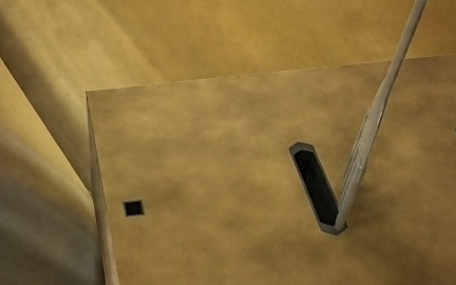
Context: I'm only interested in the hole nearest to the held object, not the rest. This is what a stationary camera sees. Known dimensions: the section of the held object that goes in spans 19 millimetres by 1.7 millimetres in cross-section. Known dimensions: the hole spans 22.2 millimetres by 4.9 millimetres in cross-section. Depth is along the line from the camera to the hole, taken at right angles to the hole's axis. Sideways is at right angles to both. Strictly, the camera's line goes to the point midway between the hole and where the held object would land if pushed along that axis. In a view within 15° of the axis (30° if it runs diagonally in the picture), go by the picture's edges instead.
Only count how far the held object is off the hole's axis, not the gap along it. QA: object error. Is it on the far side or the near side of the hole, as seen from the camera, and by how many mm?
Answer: Near side, 2.5 mm
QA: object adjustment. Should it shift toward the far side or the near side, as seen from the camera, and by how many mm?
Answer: Far side, 2.5 mm
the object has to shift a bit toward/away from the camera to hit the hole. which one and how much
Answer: away, 2.5 mm
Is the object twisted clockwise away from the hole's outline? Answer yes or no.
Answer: Yes
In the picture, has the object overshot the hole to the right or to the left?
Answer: It has overshot to the right.
